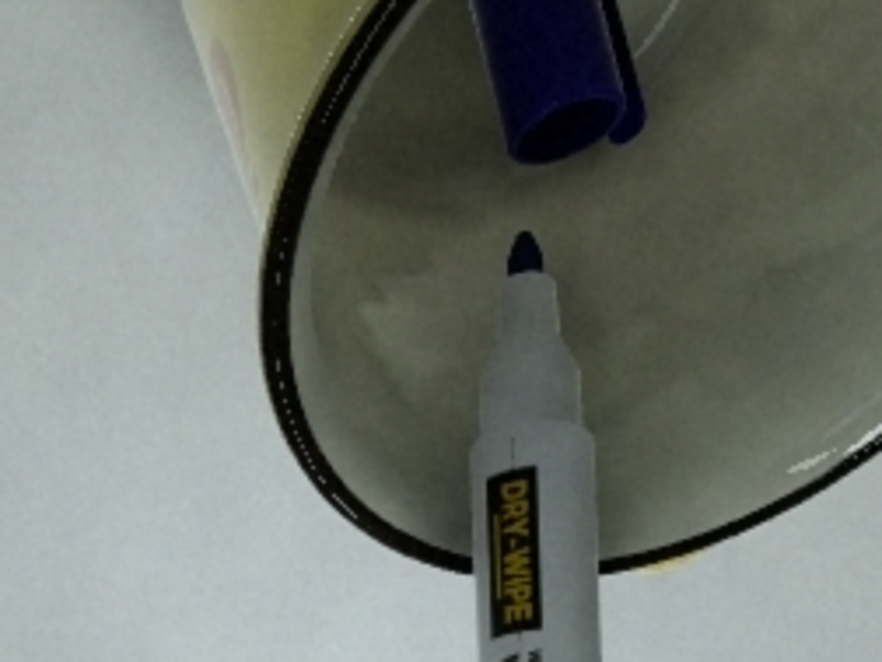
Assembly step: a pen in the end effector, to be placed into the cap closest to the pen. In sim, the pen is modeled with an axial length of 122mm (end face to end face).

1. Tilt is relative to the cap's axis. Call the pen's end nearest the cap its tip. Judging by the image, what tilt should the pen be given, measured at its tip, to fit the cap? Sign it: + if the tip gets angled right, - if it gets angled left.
-11°

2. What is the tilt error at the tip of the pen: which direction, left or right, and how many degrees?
Right, 11°

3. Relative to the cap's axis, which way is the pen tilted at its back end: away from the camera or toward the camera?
Toward

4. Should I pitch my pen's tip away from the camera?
No.

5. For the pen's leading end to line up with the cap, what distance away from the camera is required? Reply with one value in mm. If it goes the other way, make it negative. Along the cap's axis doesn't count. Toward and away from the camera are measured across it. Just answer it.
+9

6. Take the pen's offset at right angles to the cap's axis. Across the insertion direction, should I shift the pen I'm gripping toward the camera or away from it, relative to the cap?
I should shift it away from the camera.

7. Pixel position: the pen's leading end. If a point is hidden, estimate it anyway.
[524, 231]

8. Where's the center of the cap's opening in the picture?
[566, 130]

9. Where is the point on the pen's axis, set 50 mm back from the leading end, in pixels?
[537, 617]

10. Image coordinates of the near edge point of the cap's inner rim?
[561, 106]

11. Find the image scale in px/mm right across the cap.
8.3

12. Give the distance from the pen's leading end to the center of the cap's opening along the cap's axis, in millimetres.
13 mm

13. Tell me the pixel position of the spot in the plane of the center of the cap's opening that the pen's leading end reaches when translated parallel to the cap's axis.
[497, 127]

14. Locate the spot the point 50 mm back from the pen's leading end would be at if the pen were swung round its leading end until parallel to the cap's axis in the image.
[623, 619]
